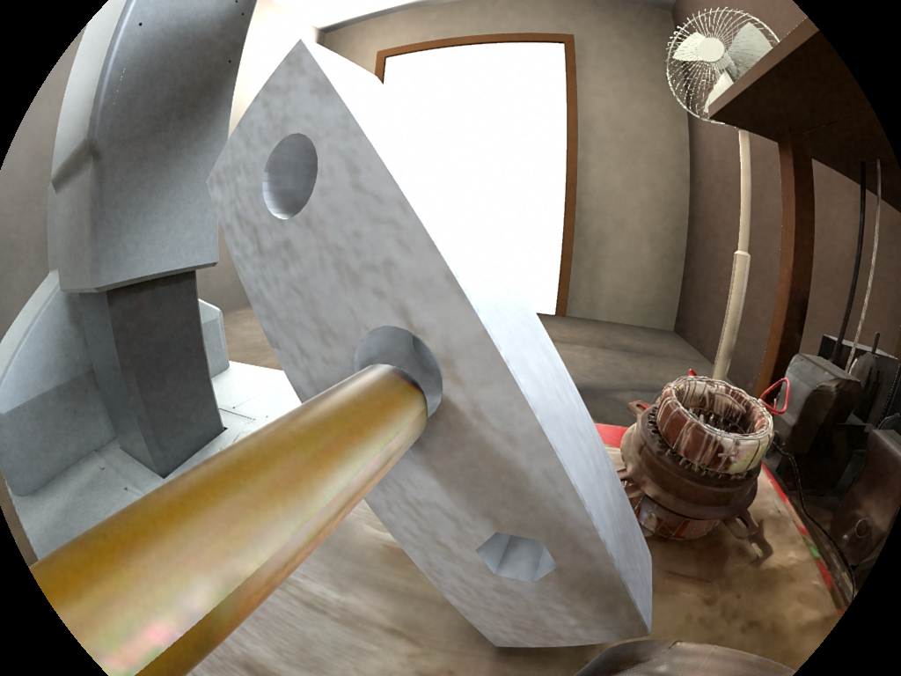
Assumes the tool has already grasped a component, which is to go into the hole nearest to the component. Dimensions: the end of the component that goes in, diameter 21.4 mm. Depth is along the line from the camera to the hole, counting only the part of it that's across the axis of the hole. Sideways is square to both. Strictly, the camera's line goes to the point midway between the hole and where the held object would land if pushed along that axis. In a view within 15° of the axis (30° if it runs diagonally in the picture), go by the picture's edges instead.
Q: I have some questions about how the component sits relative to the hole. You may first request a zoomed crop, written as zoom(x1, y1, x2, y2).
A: zoom(70, 246, 500, 676)
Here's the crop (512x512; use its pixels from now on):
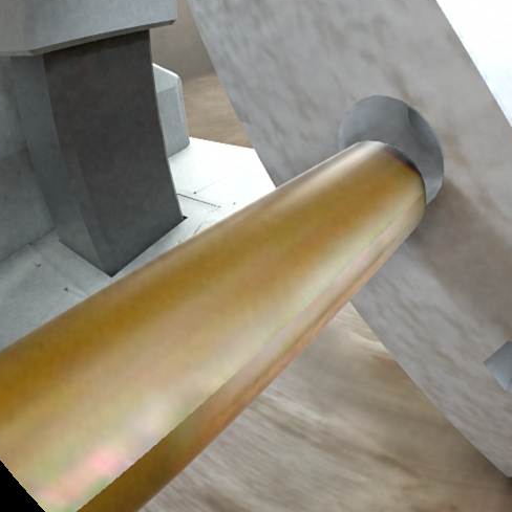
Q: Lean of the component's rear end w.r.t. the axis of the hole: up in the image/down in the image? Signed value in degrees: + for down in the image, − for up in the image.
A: 0
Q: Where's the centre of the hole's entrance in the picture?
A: (386, 156)
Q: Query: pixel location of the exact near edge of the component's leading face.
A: (418, 162)
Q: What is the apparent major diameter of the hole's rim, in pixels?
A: 124 px
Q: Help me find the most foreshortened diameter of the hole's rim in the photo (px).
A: 95 px
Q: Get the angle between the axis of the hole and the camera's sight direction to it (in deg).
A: 40°
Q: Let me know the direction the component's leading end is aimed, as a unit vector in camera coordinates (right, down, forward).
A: [0.40, -0.27, 0.88]
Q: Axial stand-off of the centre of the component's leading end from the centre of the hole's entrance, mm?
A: 2.3 mm
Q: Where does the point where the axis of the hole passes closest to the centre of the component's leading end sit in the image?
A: (381, 159)
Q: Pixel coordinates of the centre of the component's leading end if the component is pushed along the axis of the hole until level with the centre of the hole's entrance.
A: (394, 178)
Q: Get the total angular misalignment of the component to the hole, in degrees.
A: 0°
